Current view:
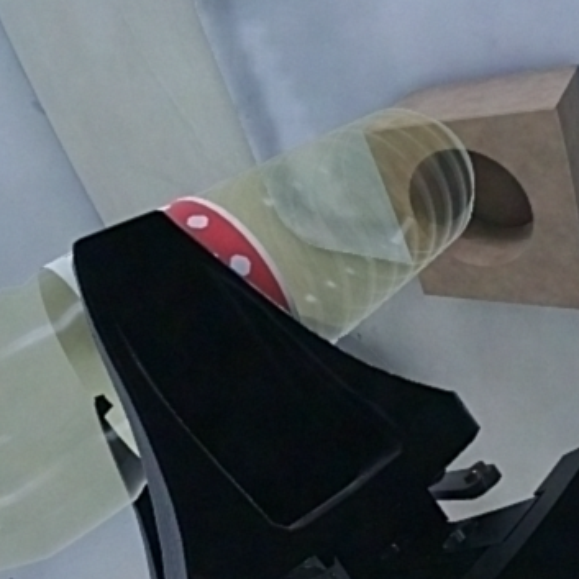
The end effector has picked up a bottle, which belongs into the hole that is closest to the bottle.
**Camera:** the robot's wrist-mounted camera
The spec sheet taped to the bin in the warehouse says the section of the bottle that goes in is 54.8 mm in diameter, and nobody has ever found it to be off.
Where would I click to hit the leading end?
(422, 171)

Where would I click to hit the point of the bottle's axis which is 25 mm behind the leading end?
(385, 194)

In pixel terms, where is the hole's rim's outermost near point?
(506, 168)

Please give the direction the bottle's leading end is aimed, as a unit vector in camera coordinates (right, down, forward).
[0.72, -0.43, 0.55]

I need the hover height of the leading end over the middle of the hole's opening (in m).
0.0113

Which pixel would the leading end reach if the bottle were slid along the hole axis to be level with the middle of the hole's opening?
(434, 157)

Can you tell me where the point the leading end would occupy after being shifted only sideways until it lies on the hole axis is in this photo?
(458, 226)

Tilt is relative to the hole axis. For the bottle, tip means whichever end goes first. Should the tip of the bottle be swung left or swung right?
It should be swung left.

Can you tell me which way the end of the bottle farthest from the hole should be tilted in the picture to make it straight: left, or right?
Right

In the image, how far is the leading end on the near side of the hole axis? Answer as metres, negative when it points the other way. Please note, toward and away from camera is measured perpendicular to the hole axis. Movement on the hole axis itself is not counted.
0.0099

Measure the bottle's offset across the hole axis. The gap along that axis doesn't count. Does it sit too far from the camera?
No.

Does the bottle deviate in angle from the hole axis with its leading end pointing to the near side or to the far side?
far side
